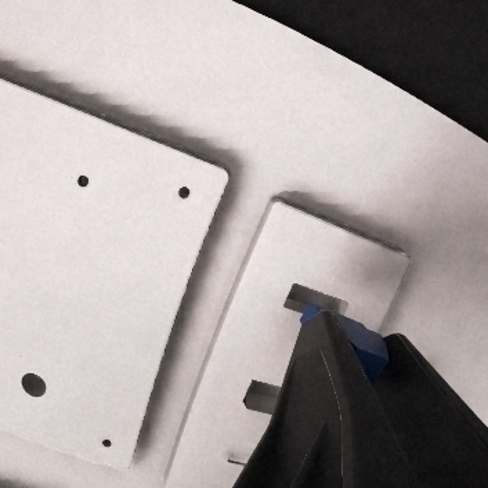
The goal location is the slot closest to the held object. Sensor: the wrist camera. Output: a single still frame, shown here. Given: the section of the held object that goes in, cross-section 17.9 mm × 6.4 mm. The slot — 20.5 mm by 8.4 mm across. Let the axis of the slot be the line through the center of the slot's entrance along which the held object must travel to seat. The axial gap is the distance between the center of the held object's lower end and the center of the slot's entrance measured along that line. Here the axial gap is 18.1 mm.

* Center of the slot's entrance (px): (317, 304)
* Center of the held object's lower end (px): (331, 322)
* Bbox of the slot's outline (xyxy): [283, 282, 350, 325]
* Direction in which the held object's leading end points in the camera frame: [-0.34, -0.29, 0.90]
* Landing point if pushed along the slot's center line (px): (315, 300)
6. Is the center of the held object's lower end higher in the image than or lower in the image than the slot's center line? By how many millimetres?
Higher, 1.6 mm
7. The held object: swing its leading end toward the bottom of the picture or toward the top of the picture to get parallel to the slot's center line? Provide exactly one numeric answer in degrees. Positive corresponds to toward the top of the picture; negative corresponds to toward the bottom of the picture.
-2.3
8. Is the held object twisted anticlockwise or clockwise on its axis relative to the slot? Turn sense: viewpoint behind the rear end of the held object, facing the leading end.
Clockwise
